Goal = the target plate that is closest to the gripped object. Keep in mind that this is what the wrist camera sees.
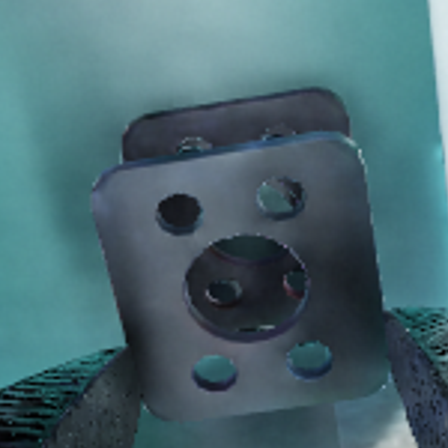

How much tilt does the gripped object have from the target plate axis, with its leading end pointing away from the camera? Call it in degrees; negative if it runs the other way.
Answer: 0

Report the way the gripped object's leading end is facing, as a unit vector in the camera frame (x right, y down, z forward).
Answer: [0.02, -0.31, 0.95]

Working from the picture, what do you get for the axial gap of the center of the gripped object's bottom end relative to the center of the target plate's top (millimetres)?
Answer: 27.9

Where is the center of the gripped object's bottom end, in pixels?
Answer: (246, 281)

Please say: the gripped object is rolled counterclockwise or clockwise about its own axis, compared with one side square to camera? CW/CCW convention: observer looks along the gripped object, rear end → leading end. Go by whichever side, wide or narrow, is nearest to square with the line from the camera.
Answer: Counterclockwise

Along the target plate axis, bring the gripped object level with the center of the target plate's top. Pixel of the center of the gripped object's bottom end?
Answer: (245, 210)

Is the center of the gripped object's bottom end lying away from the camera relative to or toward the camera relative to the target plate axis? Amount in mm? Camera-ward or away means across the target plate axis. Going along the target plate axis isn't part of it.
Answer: 3.1 mm toward

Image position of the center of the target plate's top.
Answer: (250, 221)
